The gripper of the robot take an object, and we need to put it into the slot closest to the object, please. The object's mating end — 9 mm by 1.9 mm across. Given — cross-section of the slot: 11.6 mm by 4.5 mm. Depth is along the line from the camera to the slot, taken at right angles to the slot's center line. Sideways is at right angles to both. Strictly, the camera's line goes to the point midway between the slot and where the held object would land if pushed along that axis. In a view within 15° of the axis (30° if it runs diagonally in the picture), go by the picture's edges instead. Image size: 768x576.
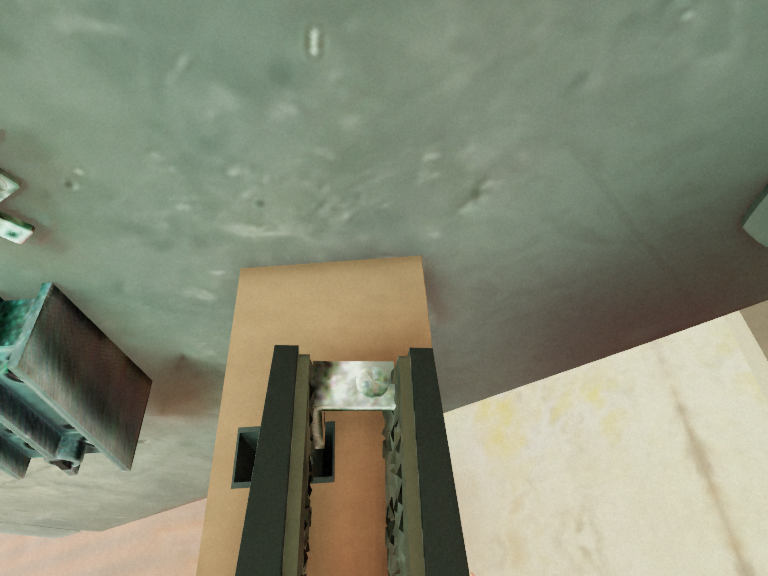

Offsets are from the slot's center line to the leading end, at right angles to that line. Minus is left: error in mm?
1 mm
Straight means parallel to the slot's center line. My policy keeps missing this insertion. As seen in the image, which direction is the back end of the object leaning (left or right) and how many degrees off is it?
Right, 7 degrees
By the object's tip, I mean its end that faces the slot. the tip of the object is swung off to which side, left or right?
left
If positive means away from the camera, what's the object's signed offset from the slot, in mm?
-1 mm
